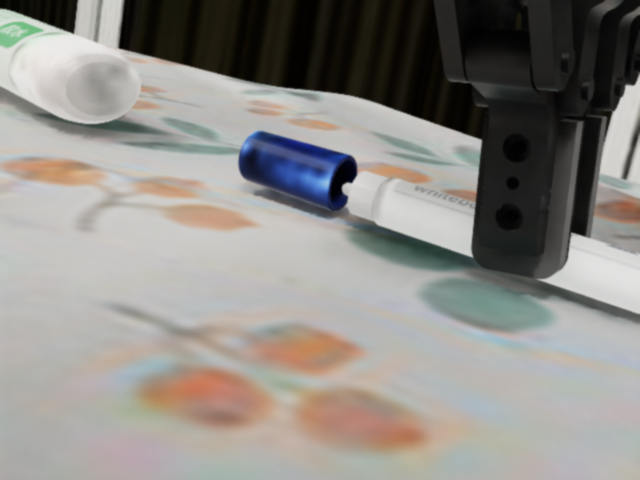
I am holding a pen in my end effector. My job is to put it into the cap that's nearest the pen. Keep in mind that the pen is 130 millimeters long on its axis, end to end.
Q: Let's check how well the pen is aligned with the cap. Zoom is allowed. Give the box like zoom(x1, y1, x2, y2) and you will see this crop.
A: zoom(300, 80, 490, 270)
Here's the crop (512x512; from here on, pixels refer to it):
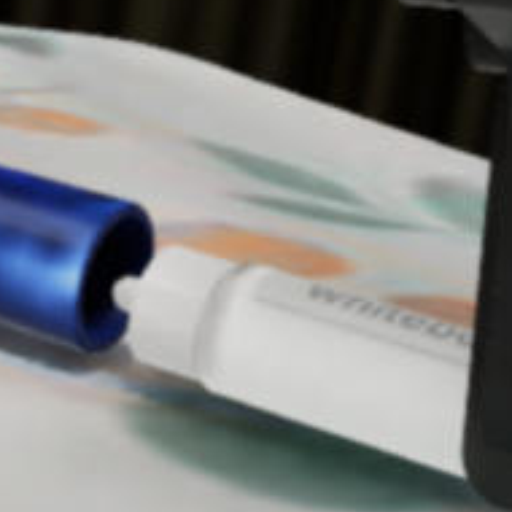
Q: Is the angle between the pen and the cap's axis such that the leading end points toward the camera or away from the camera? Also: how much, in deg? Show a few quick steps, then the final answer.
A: Leading end at (115, 288)
30 mm back along its center line: (377, 374)
If it were straight, that would be at (378, 372)
The difference has a component of 0.4 px toward the camera
At about 3.51 px/mm, that's 0.4 / 3.51 = 0.1 mm
Its rear end leans asin(0.1 / 30) = 0° that way
Answer: 0°
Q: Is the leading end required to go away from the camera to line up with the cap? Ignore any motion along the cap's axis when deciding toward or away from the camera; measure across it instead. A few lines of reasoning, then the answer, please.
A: Leading end at (115, 288), cap at (116, 279)
Gap along the axis ≈ 0.9 mm
Pushed straight in, it lands at (108, 286)
Its miss has a component of 6.1 px toward the camera
Scale that way ≈ 4.28 px/mm
Offset = 6.1 / 4.28 = 1.4 mm
Answer: Yes
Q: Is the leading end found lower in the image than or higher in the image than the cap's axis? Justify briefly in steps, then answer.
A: Leading end at (115, 288), cap at (116, 279)
Gap along the axis ≈ 0.9 mm
Pushed straight in, it lands at (108, 286)
Its miss has a component of 8.9 px down in the image
Scale that way ≈ 9.71 px/mm
Offset = 8.9 / 9.71 = 0.9 mm
Answer: Lower
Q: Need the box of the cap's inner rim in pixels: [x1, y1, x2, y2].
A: [82, 215, 149, 343]
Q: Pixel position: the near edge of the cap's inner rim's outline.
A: (87, 270)
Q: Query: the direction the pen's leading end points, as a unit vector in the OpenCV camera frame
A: [-0.84, -0.30, 0.45]
